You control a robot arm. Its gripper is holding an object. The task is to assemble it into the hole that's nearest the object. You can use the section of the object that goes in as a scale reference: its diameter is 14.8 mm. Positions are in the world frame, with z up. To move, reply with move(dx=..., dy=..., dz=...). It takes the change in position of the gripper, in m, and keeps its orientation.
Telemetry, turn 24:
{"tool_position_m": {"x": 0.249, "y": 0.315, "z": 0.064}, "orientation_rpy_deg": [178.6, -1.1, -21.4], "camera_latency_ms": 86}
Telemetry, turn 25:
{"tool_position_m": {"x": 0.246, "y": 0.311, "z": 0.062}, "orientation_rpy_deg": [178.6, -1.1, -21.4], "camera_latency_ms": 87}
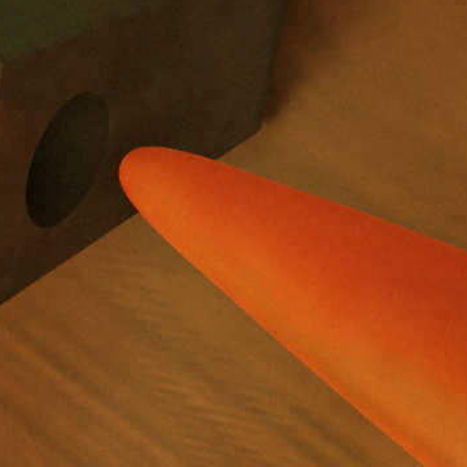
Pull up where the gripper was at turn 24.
{"x": 0.249, "y": 0.315, "z": 0.064}
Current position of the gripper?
{"x": 0.246, "y": 0.311, "z": 0.062}
